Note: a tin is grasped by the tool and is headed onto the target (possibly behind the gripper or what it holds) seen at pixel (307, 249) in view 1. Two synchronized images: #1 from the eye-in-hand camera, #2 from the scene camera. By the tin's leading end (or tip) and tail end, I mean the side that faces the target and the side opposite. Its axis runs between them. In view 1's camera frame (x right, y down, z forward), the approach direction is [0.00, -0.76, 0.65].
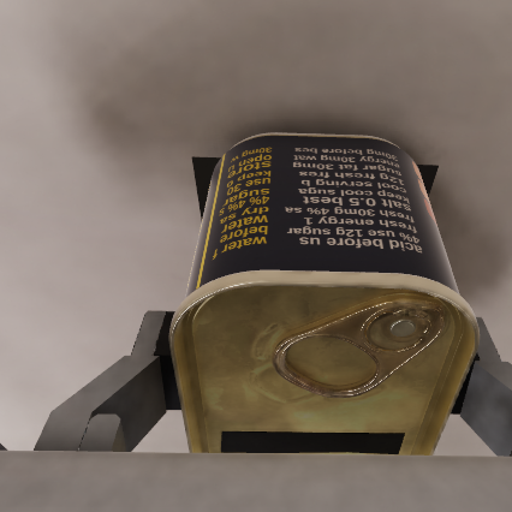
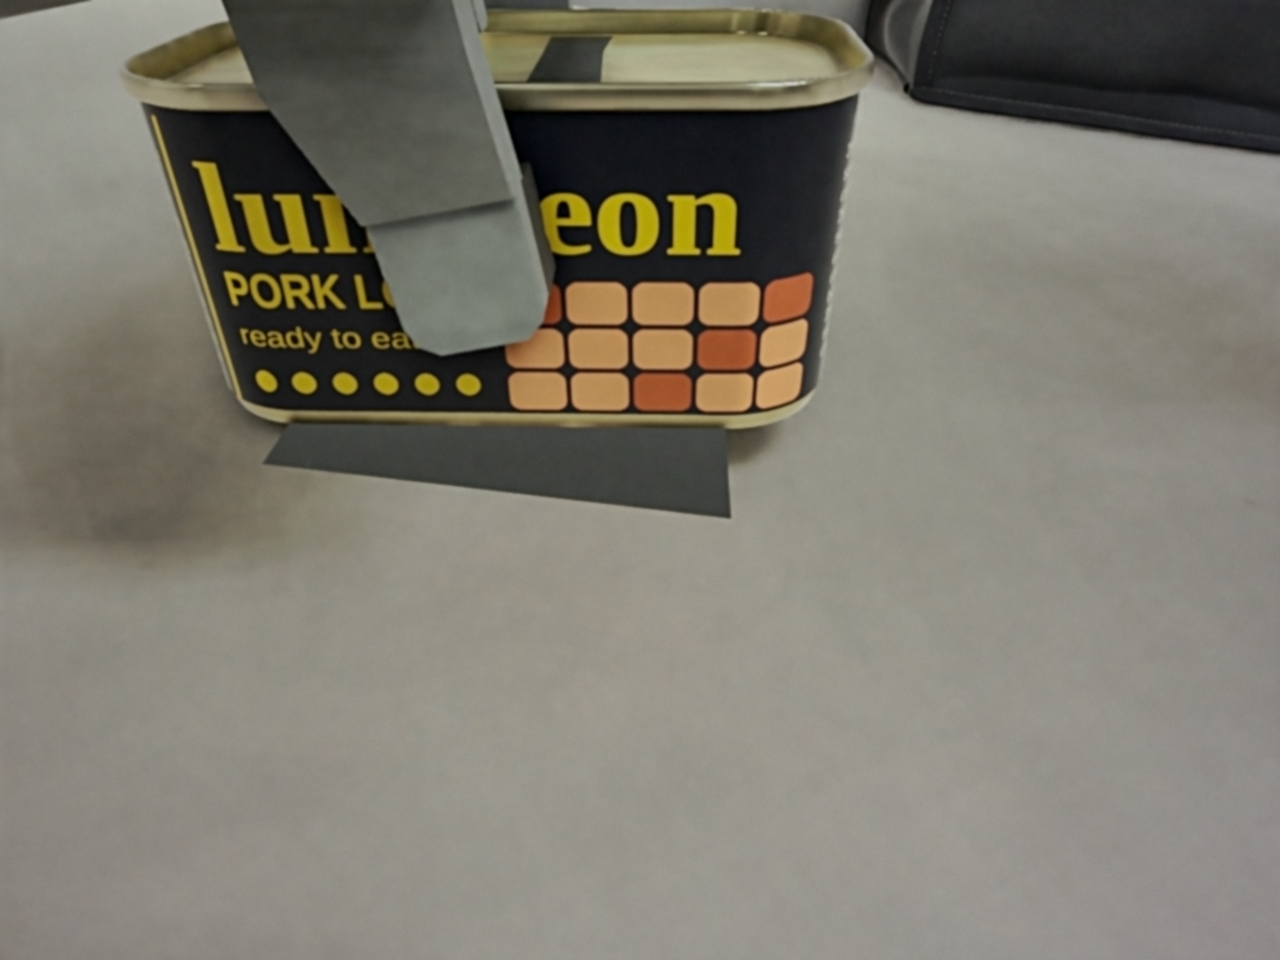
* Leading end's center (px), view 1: (309, 270)
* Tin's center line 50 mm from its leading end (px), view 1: (313, 435)
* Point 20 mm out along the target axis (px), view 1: (308, 307)
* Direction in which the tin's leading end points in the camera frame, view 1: [0.00, -0.66, 0.75]
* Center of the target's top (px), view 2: (527, 393)
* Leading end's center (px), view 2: (534, 357)
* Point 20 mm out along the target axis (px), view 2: (534, 288)
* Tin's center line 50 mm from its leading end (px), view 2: (508, 42)
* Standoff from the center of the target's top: 7.0 mm
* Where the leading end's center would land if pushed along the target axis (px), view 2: (531, 393)
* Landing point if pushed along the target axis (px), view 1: (308, 251)
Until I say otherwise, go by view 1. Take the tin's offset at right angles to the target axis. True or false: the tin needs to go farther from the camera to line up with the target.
False
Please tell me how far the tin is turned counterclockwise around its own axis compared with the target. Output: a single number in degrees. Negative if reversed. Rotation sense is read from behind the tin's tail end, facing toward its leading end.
0
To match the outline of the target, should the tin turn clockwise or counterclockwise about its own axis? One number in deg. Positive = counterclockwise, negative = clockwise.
0
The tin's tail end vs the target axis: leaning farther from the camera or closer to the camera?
Closer
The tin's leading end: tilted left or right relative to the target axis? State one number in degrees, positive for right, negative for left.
-1
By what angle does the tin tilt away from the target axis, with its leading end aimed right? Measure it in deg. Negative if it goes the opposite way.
-1
